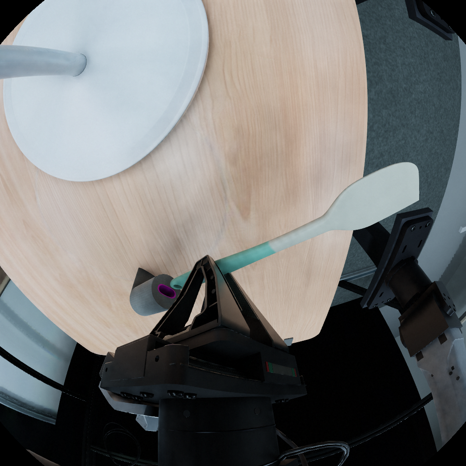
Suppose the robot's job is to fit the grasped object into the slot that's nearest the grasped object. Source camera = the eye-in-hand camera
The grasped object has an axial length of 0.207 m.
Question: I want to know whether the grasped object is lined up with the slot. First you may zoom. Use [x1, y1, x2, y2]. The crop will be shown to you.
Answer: [130, 240, 230, 340]
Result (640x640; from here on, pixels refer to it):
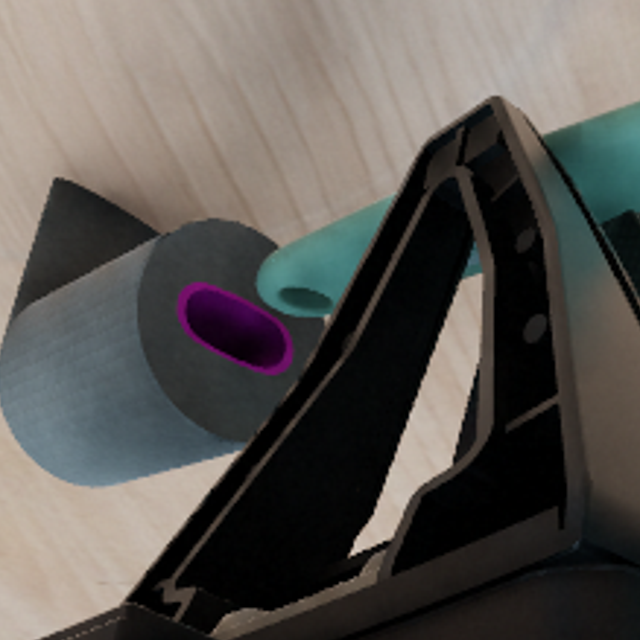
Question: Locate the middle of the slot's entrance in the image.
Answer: (236, 329)
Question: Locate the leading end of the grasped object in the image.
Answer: (273, 295)
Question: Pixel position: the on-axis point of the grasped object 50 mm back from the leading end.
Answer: (524, 199)
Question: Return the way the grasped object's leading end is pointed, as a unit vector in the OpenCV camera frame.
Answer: [-0.78, 0.39, 0.48]
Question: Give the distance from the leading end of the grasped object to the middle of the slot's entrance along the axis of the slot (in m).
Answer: 0.0082 m
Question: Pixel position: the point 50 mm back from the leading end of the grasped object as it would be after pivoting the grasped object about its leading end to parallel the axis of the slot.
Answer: (517, 189)
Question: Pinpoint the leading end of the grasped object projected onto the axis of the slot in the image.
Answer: (268, 316)
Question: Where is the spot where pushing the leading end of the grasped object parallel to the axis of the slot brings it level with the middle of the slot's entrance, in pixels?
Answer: (242, 308)
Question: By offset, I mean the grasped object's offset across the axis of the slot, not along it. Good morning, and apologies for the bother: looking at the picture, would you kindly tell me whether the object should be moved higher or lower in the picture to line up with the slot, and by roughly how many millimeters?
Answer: Lower, by 2.5 mm
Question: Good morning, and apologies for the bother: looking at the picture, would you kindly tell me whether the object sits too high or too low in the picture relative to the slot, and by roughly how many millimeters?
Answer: Too high, by 2.5 mm
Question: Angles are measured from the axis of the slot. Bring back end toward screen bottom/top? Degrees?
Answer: Toward screen top, 2°
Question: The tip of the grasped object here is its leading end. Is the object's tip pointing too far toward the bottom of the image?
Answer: No
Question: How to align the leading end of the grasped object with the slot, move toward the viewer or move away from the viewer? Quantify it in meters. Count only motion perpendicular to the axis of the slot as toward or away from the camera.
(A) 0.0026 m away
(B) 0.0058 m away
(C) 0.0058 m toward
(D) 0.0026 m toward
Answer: D
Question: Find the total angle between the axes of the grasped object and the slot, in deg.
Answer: 2°
